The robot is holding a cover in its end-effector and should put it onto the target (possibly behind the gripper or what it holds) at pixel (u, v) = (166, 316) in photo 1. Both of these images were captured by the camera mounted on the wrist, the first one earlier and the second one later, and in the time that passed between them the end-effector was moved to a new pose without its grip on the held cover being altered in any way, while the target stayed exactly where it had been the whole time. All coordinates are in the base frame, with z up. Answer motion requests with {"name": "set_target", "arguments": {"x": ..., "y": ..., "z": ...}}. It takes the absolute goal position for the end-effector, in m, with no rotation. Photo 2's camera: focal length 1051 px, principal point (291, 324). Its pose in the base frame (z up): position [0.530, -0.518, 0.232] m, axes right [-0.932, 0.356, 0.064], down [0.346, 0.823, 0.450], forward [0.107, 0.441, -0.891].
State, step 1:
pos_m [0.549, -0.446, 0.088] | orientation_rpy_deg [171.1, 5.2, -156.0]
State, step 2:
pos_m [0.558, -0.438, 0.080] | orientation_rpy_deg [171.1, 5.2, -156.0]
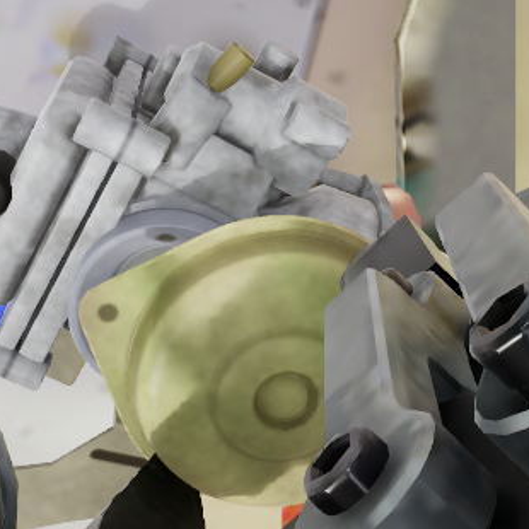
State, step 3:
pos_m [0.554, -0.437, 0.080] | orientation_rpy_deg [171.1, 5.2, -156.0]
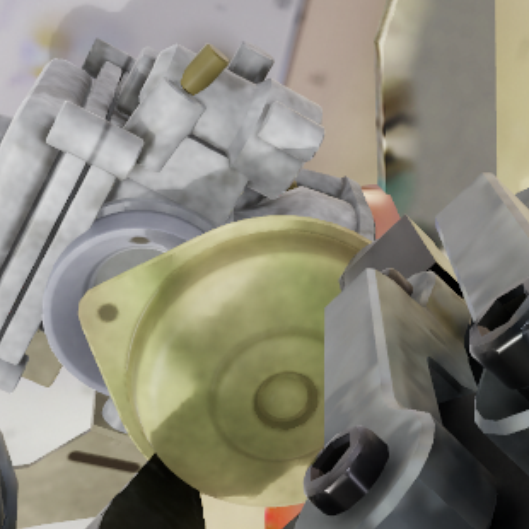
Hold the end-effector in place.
{"name": "set_target", "arguments": {"x": 0.554, "y": -0.437, "z": 0.080}}
